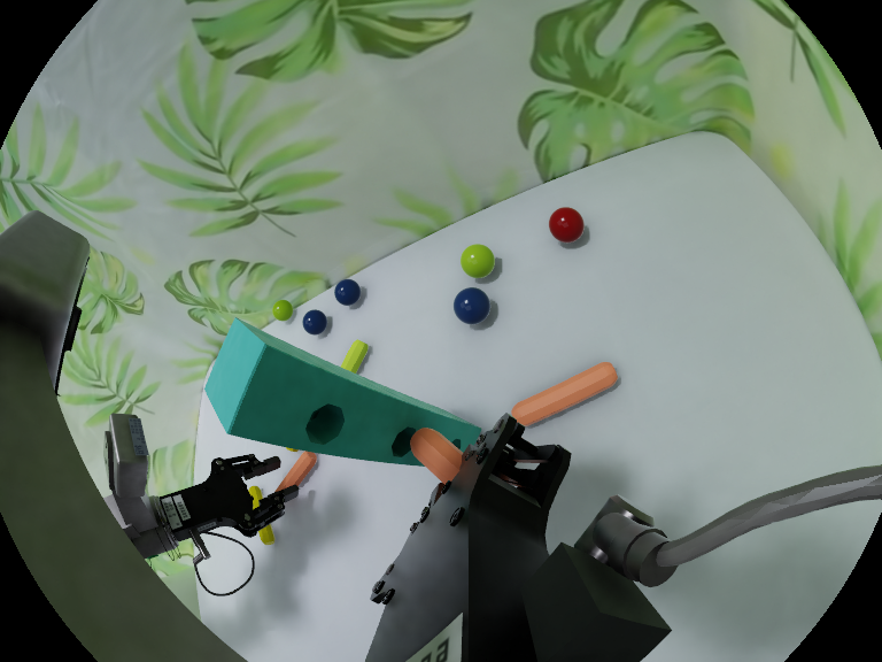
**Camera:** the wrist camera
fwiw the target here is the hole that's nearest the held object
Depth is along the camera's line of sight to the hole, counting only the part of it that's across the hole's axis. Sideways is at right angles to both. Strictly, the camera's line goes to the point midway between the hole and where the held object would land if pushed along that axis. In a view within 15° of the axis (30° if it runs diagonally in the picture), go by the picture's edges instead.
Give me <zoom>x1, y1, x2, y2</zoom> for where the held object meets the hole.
<zoom>390, 380, 510, 500</zoom>
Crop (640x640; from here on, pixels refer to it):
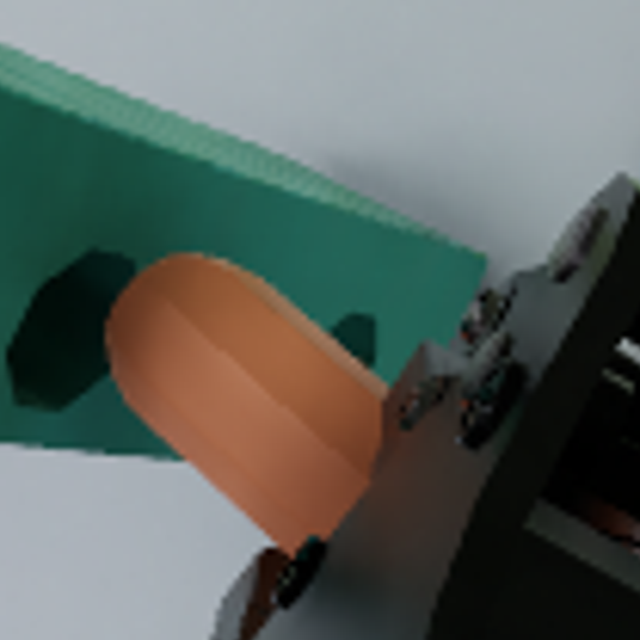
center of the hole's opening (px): (75, 332)
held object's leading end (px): (151, 301)
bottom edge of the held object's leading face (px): (105, 353)
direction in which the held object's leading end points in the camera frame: [-0.68, -0.43, 0.59]
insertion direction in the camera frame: [-0.76, -0.26, 0.60]
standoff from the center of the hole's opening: 5.4 mm
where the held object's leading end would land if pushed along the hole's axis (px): (116, 280)
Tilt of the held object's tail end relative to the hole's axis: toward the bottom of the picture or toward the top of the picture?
down
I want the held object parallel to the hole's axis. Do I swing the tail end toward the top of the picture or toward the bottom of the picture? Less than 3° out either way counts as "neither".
up
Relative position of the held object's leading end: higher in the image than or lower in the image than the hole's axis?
higher
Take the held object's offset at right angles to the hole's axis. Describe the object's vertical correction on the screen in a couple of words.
Move it down
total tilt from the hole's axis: 11°
